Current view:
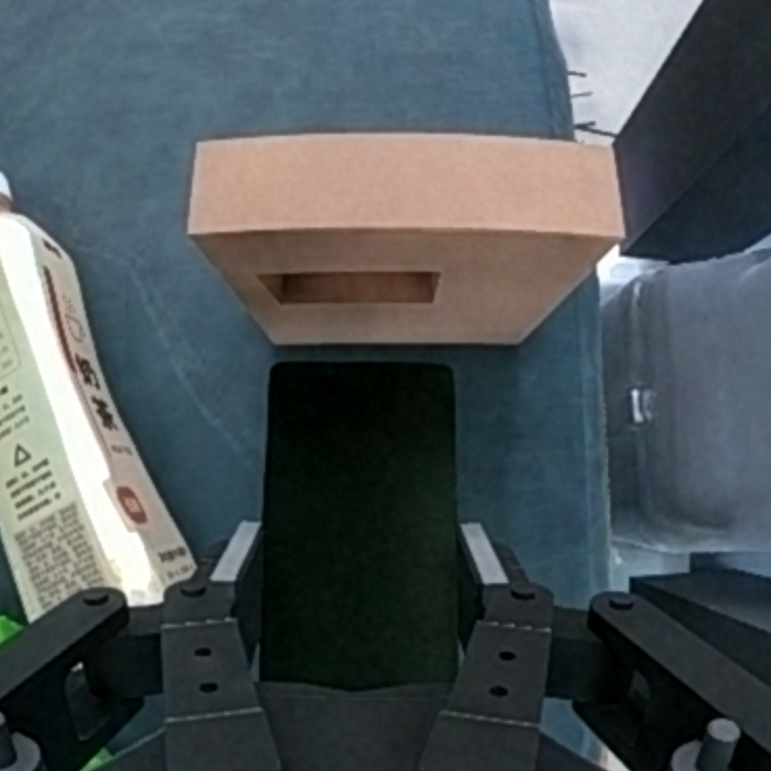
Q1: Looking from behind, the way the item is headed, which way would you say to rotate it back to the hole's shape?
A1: Counterclockwise.
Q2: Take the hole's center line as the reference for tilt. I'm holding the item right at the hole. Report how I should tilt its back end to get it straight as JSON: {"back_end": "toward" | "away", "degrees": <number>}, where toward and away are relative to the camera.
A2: {"back_end": "away", "degrees": 11.8}
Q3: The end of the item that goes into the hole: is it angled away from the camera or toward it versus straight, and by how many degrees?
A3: Away from the camera, 11.8°
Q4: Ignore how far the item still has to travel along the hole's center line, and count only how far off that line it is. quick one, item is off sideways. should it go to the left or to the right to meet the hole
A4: to the left
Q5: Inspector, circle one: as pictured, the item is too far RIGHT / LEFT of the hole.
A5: Right
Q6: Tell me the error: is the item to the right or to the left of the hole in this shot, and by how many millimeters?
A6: To the right, 3.1 millimeters
